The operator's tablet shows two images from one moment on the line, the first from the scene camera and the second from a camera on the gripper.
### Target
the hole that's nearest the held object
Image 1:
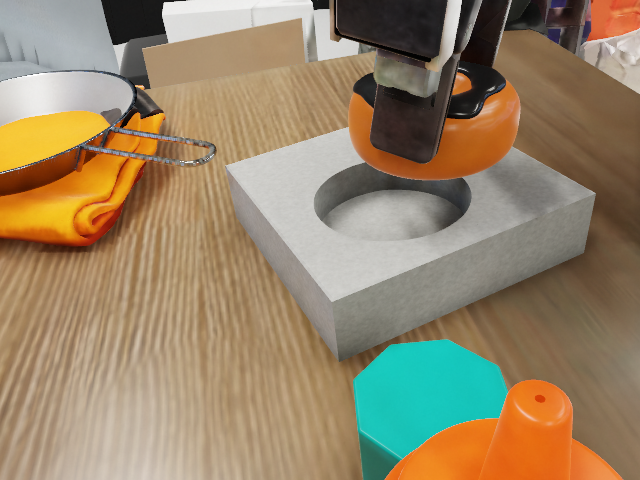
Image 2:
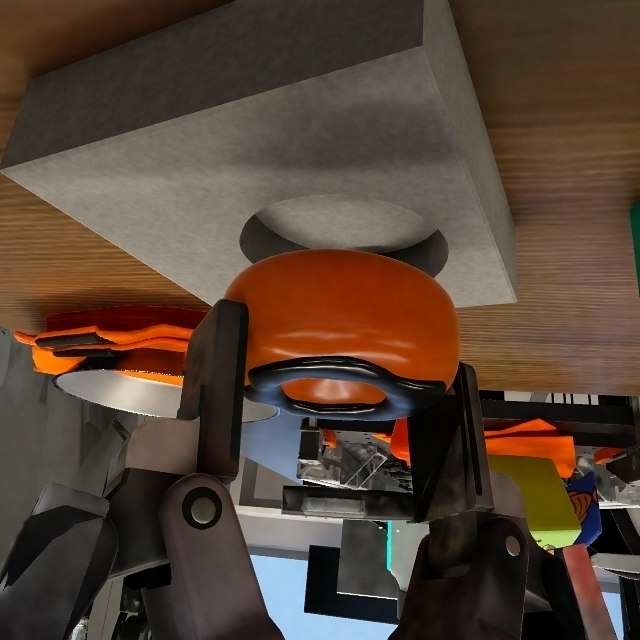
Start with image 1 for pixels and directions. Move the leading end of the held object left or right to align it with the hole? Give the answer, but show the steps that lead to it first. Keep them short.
Leading end at (430, 146), hole at (391, 195)
Gap along the axis ≈ 20.7 mm
Pushed straight in, it lands at (430, 192)
Its miss has a component of 39.1 px right
Scale that way ≈ 2.52 px/mm
Offset = 39.1 / 2.52 = 15.5 mm
Answer: left

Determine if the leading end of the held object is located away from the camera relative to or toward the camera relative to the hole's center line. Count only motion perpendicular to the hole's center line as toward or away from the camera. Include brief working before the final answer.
Image 1: leading end at (430, 146), hole at (391, 195)
Image 2: leading end at (340, 298), hole at (343, 254)
Let g be the gap along the axis, d the offset away from image 1's camera, and s the offset to the right in image 1
s ≈ 15.5 mm
In image 1 it looks 18.2 mm out along the axis: 0.84 g + 0.54 d - 0.02 s = 18.2
In image 2 it looks 0.0 mm across the axis (right is positive): -0.99 d + 0.12 s = 0.0
Solving: g = 20.8 mm, d = 1.9 mm
Answer: away

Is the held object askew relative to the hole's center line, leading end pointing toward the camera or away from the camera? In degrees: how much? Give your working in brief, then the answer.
If it were straight, the held object would be seen about 62° from end-on
It's seen about 62° from end-on
Its rear end leans 62 - 62 = 0°
Answer: 0°

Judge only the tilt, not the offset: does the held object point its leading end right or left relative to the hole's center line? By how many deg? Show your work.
Leading end at (430, 146)
10 mm back along its center line: (431, 122)
If it were straight, that would be at (430, 122)
The difference has a component of 0.9 px right
At about 2.75 px/mm, that's 0.9 / 2.75 = 0.3 mm
Its rear end leans asin(0.3 / 10) = 2° that way, so its leading end points left
Answer: left, 2°

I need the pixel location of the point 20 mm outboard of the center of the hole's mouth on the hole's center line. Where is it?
(389, 151)

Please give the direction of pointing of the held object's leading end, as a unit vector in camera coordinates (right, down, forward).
[0.07, 0.80, 0.60]

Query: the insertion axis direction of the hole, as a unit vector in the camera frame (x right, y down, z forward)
[0.10, 0.80, 0.59]

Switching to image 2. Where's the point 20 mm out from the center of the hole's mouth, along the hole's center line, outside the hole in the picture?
(338, 317)

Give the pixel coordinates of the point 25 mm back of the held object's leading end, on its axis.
(333, 392)

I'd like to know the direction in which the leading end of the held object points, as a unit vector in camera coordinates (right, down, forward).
[0.08, -0.92, 0.38]

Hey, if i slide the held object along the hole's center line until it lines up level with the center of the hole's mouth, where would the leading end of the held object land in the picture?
(345, 227)
